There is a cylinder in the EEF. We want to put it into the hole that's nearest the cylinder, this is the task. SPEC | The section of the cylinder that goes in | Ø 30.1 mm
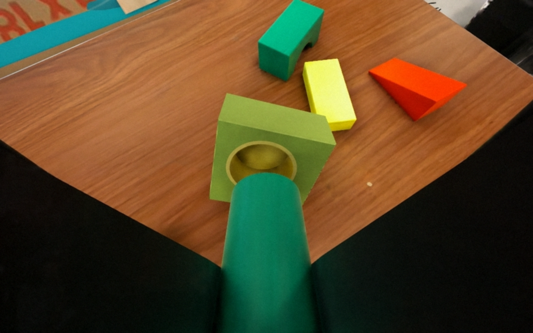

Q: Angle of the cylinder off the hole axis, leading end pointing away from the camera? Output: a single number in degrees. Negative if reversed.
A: -1

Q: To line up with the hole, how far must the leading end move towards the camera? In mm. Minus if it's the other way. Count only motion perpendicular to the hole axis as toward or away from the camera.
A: 2.1

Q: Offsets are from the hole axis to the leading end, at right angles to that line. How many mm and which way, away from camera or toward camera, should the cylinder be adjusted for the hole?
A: 2.1 mm toward the camera.

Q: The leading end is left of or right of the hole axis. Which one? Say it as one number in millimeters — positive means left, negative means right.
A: -2.3

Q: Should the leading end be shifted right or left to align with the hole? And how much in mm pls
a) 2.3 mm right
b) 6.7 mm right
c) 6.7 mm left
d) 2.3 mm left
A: d
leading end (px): (265, 196)
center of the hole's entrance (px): (261, 170)
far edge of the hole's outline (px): (261, 192)
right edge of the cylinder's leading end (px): (299, 196)
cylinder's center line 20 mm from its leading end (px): (266, 237)
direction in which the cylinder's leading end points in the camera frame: [0.00, -0.67, 0.74]
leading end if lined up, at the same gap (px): (260, 192)
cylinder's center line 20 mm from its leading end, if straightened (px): (265, 236)
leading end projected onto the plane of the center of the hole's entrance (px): (266, 173)
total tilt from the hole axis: 1°
